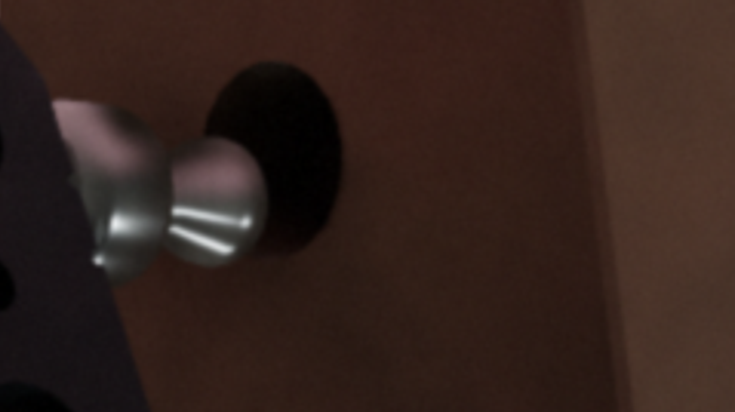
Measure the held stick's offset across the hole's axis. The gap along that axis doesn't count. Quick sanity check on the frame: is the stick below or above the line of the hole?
Below
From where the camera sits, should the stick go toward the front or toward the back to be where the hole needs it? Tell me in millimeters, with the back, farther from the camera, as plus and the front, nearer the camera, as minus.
+1.9 mm
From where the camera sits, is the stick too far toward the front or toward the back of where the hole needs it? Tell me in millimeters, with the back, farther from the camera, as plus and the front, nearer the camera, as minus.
-1.9 mm
